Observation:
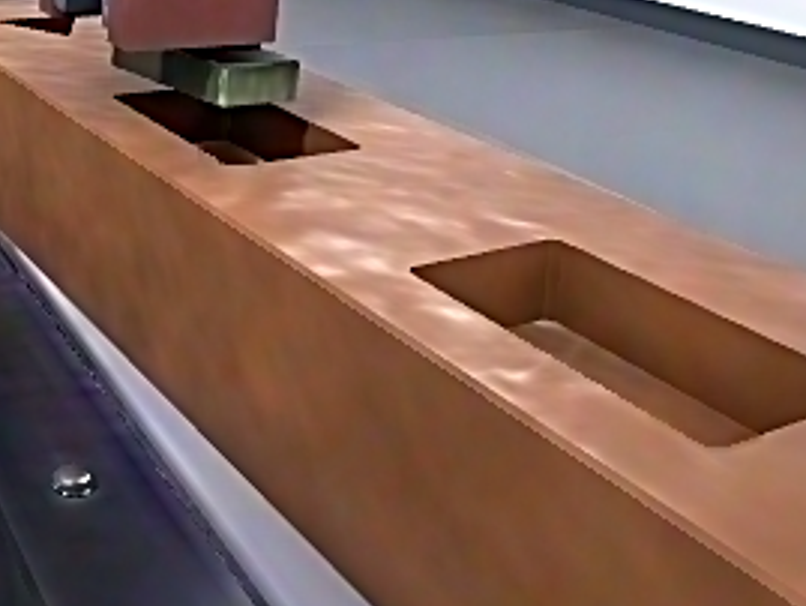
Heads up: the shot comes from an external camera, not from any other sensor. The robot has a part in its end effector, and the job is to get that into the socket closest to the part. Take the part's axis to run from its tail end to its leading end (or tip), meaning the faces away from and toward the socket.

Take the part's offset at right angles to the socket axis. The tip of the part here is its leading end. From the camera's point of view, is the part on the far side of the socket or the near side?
The far side

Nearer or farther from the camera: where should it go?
nearer

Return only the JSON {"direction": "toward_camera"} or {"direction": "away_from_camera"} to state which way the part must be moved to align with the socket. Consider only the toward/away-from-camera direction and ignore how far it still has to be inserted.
{"direction": "toward_camera"}

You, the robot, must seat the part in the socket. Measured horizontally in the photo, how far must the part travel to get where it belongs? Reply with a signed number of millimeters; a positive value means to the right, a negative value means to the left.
+3.9 mm

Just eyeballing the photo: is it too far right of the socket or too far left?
It's too far left.

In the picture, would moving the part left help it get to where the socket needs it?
No

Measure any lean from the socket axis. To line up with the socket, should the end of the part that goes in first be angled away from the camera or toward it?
away

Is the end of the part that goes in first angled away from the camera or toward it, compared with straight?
toward

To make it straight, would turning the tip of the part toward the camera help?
No

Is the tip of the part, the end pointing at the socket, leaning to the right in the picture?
No

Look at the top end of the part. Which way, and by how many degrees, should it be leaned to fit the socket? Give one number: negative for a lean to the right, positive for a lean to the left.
+2°
